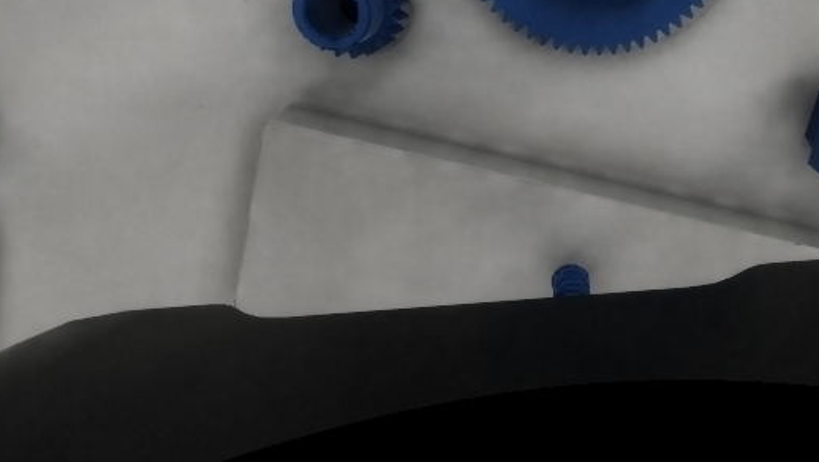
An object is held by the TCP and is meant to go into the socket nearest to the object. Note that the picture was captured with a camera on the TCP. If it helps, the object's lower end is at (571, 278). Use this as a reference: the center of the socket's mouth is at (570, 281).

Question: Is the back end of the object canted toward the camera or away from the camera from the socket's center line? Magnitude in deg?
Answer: 0.9° away
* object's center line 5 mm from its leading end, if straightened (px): (571, 290)
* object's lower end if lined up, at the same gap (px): (570, 288)
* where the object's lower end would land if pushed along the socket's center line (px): (570, 272)
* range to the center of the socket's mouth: 15.8 cm
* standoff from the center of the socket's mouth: 3.1 mm
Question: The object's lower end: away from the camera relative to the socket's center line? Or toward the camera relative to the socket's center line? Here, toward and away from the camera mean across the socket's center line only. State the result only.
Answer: toward
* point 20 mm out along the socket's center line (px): (572, 332)
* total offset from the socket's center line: 2.6 mm
